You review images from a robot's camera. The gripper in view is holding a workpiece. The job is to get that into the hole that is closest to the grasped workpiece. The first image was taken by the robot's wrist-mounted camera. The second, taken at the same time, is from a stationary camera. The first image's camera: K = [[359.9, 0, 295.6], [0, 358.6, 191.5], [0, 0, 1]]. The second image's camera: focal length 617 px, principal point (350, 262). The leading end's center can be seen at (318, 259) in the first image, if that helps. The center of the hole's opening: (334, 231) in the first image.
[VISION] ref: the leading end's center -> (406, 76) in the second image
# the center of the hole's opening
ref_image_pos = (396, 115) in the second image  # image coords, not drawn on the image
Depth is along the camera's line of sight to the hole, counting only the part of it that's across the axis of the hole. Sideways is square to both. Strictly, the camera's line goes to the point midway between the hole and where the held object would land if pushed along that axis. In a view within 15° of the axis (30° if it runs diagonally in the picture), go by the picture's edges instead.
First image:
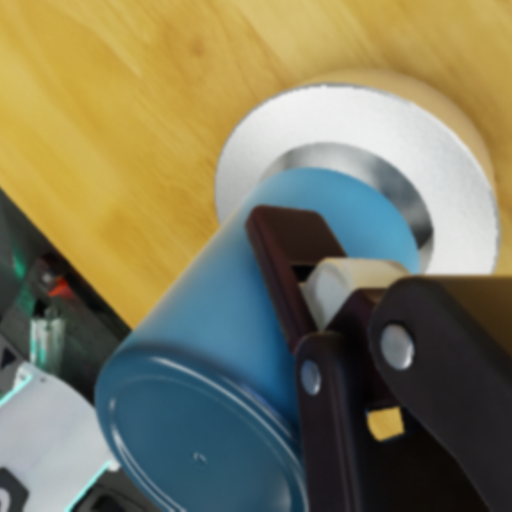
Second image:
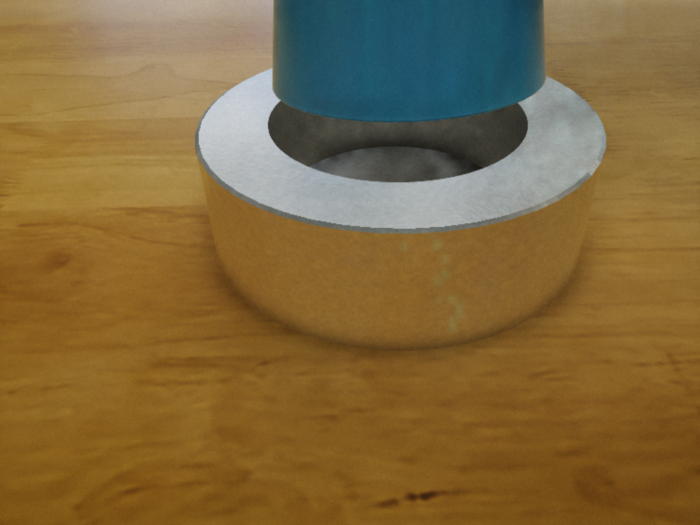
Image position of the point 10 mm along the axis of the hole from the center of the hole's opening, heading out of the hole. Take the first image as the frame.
(326, 243)
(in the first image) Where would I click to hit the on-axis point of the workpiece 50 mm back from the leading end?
(265, 347)
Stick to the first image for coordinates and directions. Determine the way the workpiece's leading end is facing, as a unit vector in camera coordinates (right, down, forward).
[0.35, -0.33, 0.88]
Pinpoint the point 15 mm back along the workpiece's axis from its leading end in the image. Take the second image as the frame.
(405, 22)
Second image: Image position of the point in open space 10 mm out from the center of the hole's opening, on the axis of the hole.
(396, 85)
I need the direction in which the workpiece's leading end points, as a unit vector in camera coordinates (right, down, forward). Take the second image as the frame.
[0.06, 0.84, 0.53]
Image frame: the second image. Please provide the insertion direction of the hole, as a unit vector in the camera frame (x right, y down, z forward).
[0.03, 0.78, 0.62]
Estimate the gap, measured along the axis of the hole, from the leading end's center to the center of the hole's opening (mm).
14.5 mm
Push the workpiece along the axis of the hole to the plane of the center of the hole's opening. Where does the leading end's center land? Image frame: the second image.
(405, 122)
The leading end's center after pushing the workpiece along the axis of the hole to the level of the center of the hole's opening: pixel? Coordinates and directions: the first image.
(329, 240)
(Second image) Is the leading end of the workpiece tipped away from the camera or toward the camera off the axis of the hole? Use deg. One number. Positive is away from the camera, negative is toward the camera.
-6
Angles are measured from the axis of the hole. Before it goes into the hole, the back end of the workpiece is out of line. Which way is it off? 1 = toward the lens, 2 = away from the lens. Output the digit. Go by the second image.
2
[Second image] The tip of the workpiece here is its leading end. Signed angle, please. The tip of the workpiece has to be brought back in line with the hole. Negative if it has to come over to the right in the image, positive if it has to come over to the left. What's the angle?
2°
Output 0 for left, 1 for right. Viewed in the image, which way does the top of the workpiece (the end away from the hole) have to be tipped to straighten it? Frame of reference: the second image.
1
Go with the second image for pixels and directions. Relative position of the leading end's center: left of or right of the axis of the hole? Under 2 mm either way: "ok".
right
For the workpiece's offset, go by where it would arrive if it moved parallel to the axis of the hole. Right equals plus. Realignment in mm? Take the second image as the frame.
-2.8 mm
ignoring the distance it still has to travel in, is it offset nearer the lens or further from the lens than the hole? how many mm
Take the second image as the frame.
nearer the lens, 4.9 mm
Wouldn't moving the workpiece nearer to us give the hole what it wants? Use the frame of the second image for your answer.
No
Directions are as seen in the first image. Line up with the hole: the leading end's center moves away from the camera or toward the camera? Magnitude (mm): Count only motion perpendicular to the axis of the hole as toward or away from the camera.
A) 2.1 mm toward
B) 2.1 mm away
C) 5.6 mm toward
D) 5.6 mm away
C
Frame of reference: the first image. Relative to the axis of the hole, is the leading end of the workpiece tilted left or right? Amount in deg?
left, 1°
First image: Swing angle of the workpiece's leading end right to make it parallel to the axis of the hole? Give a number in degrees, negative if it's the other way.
1
